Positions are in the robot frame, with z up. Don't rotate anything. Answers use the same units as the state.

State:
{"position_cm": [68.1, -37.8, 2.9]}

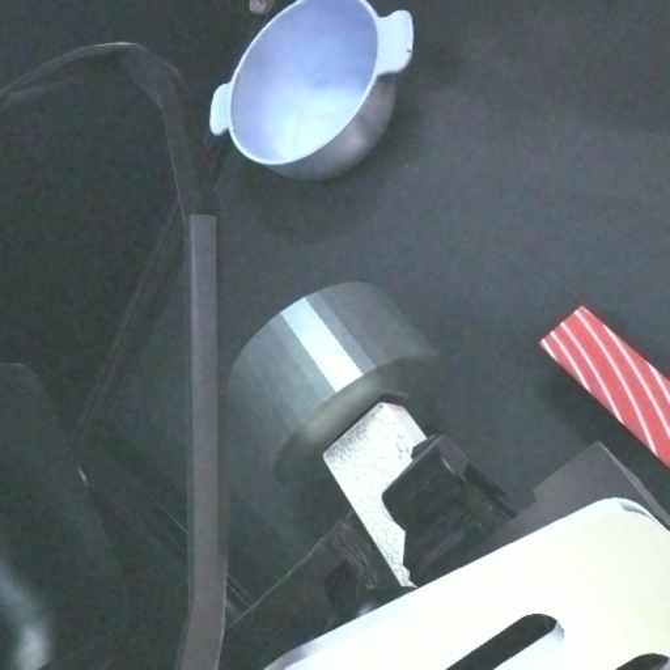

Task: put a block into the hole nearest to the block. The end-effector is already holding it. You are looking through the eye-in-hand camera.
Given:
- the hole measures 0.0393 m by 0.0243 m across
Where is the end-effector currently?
[68.1, -37.8, 2.9]
